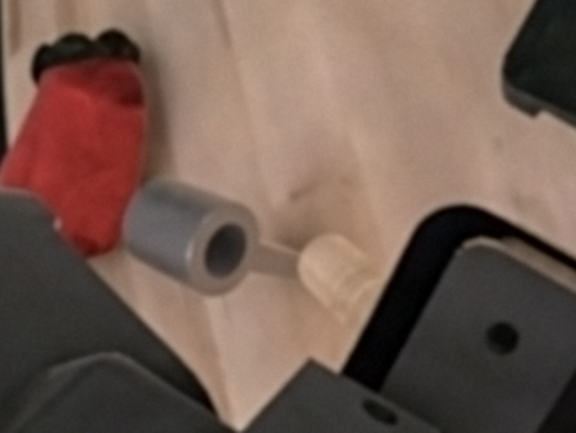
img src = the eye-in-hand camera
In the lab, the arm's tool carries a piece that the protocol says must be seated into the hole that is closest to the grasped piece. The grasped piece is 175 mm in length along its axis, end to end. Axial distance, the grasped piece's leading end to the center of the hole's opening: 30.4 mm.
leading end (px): [318, 255]
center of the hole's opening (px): [226, 251]
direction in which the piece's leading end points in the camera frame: [-0.62, -0.51, 0.60]
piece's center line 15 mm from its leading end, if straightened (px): [361, 273]
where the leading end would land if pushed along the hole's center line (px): [240, 223]
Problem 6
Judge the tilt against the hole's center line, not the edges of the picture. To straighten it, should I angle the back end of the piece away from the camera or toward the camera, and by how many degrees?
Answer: Away from the camera, 11 degrees
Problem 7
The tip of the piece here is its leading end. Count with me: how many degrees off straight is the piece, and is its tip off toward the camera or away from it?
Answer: 11 degrees, away from the camera.
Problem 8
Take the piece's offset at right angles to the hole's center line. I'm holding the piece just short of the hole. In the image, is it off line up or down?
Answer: up
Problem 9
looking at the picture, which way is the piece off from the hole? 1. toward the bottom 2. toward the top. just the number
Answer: 2
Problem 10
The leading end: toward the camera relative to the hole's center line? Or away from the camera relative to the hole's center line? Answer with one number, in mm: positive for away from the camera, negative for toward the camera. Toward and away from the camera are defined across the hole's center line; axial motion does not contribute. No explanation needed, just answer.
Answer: 1
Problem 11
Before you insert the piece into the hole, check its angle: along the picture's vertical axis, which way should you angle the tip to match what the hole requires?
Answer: Down
